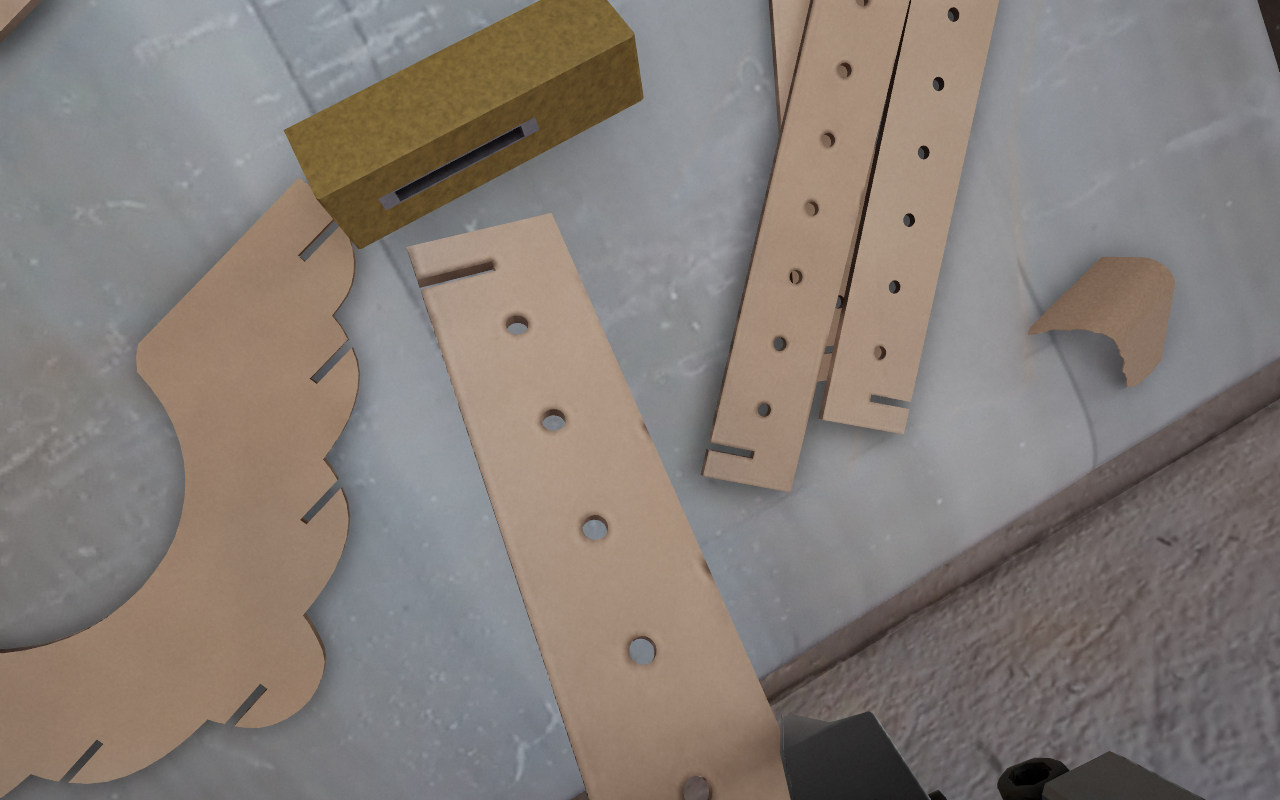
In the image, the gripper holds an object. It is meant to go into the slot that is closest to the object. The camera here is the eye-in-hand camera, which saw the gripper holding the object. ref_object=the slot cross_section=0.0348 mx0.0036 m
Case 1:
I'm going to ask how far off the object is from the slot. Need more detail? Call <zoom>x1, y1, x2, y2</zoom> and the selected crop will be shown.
<zoom>200, 0, 930, 730</zoom>
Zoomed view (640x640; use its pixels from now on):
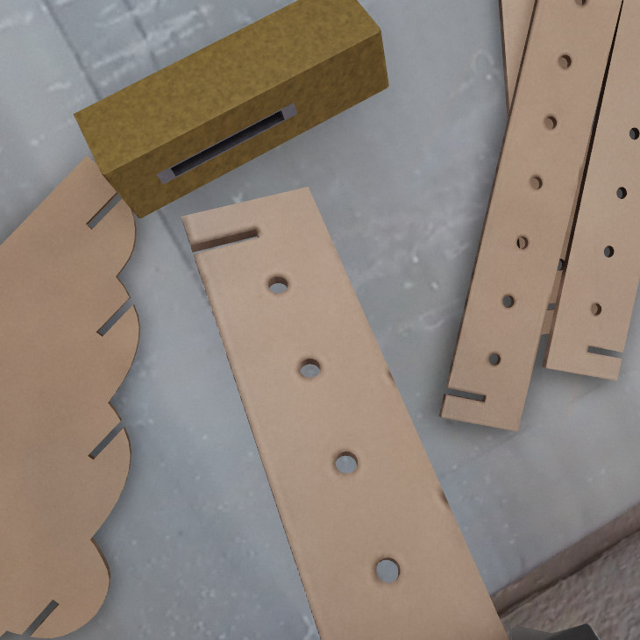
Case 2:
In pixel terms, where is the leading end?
[246, 204]
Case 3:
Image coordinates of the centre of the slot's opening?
[228, 143]
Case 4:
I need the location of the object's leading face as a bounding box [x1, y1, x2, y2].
[181, 186, 308, 223]
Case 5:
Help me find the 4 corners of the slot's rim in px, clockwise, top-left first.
[170, 168], [281, 110], [284, 119], [175, 176]
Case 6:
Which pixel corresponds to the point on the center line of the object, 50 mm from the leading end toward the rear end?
[308, 365]
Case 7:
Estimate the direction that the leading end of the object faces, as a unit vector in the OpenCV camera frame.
[-0.38, -0.84, 0.38]
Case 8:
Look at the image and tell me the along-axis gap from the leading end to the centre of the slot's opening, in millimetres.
22.5 mm
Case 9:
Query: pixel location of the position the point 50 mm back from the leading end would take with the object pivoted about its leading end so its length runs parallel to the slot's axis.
[333, 352]
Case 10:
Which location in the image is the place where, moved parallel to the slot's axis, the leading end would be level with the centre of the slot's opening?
[213, 148]
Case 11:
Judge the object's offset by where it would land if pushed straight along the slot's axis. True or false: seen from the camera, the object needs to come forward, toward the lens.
False
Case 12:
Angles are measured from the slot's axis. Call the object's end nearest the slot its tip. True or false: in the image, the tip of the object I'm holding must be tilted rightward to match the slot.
False
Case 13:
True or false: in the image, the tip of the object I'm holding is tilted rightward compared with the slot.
True
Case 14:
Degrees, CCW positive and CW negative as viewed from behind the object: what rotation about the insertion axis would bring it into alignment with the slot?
14°
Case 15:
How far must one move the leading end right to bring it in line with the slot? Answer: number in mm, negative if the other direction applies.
4.3
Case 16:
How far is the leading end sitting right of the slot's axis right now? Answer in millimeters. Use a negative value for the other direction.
-4.3
